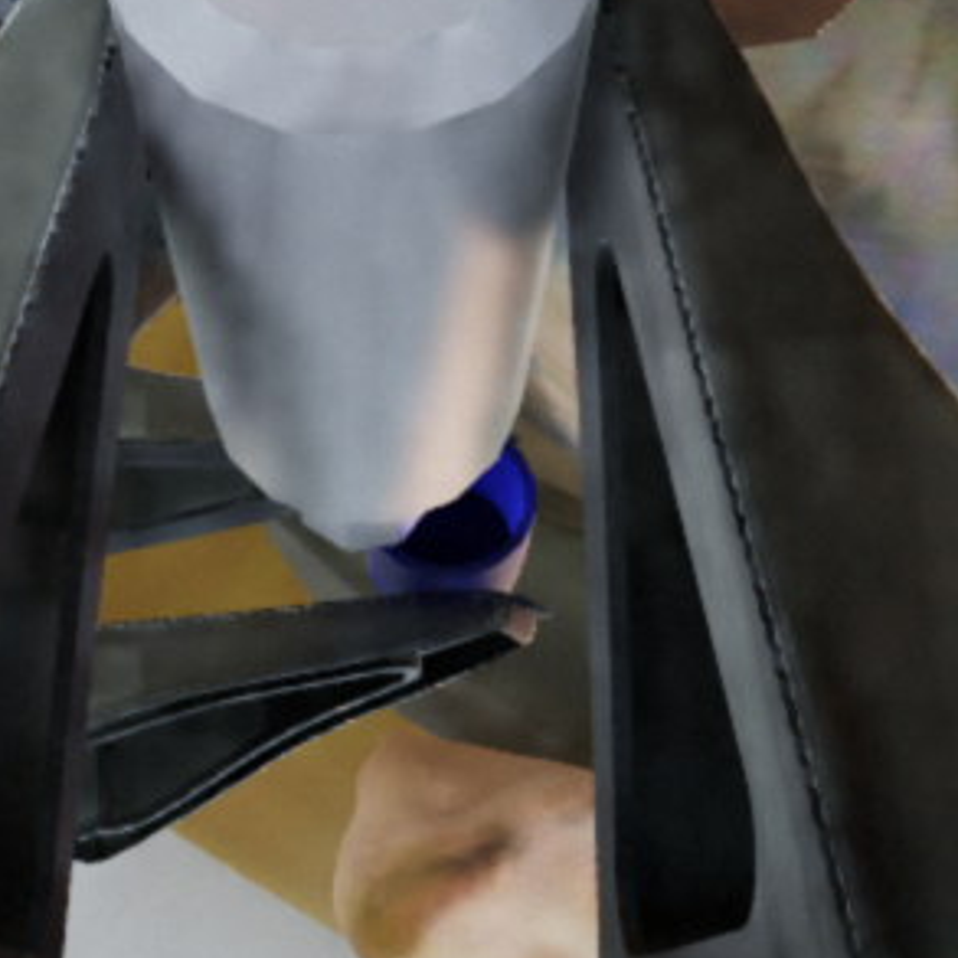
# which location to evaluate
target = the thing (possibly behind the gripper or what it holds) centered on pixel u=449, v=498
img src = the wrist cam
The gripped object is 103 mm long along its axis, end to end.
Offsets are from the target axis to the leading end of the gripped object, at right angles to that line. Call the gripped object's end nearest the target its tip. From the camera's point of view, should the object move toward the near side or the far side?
Toward the far side.
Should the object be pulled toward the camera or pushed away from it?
pushed
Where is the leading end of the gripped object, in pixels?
(362, 489)
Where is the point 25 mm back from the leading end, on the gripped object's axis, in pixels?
(360, 409)
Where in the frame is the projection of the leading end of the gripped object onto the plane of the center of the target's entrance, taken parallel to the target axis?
(363, 503)
